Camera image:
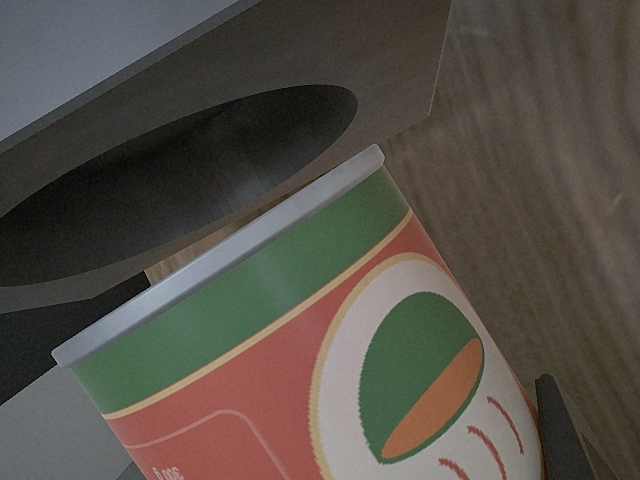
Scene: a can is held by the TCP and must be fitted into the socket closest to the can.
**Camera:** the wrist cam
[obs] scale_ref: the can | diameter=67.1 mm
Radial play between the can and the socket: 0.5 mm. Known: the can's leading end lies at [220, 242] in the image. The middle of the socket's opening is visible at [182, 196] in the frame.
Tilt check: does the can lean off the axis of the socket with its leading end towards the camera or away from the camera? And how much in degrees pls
Towards, 8°
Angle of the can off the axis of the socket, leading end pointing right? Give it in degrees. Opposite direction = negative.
-7
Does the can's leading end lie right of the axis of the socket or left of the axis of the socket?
Right
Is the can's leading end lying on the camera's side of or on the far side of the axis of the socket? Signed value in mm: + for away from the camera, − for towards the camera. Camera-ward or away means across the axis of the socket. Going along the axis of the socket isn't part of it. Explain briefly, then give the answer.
Leading end at [220, 242], socket at [182, 196]
Gap along the axis ≈ 9.1 mm
Pushed straight in, it lands at [199, 199]
Its miss has a component of 9.9 px away from the camera
Scale that way ≈ 1.33 px/mm
Offset = 9.9 / 1.33 = 7.4 mm
Answer: 7.4
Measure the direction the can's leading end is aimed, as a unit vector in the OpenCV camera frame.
[-0.54, -0.84, -0.08]
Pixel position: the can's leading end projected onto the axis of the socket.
[205, 242]
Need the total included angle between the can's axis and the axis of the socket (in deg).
11°
